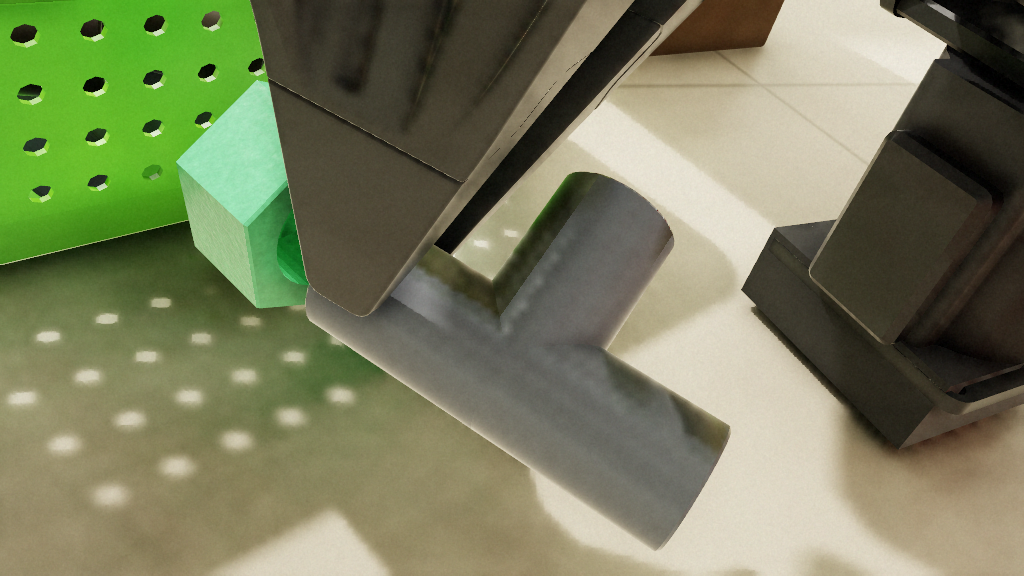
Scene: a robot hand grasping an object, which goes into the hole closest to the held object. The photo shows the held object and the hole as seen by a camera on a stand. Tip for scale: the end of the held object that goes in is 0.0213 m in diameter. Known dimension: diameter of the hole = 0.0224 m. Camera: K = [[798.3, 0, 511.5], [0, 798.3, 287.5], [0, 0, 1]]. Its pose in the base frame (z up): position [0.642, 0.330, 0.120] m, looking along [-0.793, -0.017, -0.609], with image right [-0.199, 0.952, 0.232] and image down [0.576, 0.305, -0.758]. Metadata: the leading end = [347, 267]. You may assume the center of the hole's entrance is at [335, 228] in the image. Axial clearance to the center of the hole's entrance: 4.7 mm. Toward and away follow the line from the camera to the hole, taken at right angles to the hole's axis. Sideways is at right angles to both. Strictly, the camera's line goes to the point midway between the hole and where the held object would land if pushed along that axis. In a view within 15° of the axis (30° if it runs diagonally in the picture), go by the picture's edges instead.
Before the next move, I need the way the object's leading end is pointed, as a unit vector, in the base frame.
[-0.31, -0.95, 0.05]
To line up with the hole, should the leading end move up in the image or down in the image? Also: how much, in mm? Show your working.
Leading end at [347, 267], hole at [335, 228]
Gap along the axis ≈ 4.7 mm
Pushed straight in, it lands at [330, 252]
Its miss has a component of 21.0 px down in the image
Scale that way ≈ 6.04 px/mm
Offset = 21.0 / 6.04 = 3.5 mm
Final answer: up, 3.5 mm
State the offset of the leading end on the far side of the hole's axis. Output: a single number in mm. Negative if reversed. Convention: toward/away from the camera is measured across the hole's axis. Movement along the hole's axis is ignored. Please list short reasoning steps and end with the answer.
Leading end at [347, 267], hole at [335, 228]
Gap along the axis ≈ 4.7 mm
Pushed straight in, it lands at [330, 252]
Its miss has a component of 11.8 px away from the camera
Scale that way ≈ 3.71 px/mm
Offset = 11.8 / 3.71 = 3.2 mm
Final answer: 3.2
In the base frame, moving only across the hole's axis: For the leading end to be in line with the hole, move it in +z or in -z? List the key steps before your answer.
Move down in the image ≈ -3.5 mm, along [0.64, -0.39, -0.66]
Move away from the camera ≈ -3.2 mm, along [-0.56, 0.34, -0.75]
z: -3.5 × -0.66 + -3.2 × -0.75 = 4.7 mm
Final answer: +z
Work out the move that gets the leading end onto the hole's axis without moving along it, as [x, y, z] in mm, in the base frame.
[-0.5, 0.3, 4.7]
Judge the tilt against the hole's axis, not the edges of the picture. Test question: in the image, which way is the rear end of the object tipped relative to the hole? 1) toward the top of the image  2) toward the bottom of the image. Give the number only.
1
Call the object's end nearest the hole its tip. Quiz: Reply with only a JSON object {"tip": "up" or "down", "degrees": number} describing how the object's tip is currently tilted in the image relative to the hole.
{"tip": "down", "degrees": 8}
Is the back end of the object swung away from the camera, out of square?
Yes
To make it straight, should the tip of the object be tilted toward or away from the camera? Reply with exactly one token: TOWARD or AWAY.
AWAY
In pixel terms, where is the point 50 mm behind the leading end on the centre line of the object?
[606, 433]
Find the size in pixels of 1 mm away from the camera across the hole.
3.8
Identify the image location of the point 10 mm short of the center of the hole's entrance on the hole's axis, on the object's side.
[374, 261]
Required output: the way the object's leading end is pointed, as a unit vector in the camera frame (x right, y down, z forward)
[-0.83, -0.51, 0.23]
